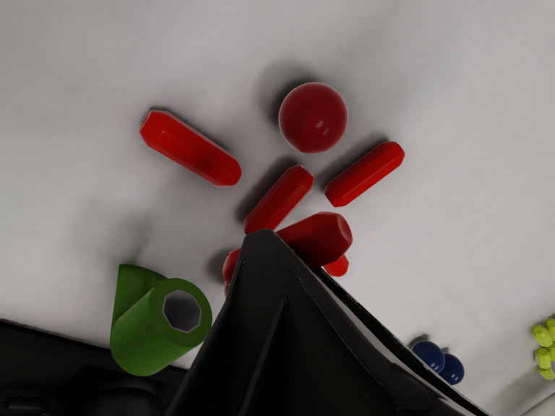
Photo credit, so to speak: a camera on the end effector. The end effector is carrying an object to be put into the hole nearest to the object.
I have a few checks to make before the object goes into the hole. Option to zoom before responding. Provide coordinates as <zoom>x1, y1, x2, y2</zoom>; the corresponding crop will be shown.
<zoom>130, 140, 400, 410</zoom>
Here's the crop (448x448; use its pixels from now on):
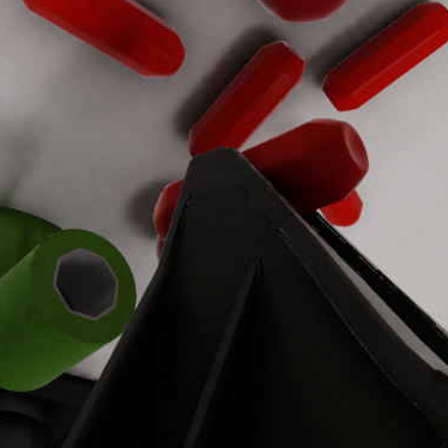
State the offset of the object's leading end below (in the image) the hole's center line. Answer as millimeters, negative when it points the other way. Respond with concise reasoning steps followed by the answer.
Leading end at [169, 223], hole at [87, 282]
Gap along the axis ≈ 35.0 mm
Pushed straight in, it lands at [89, 284]
Its miss has a component of 2.4 px toward the bottom of the picture
Scale that way ≈ 3.66 px/mm
Offset = 2.4 / 3.66 = 0.7 mm
=> +0.7
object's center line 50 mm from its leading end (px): [347, 150]
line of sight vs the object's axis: 50 degrees
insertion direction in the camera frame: [-0.69, 0.57, 0.45]
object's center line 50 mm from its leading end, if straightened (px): [322, 106]
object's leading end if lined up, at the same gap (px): [167, 221]
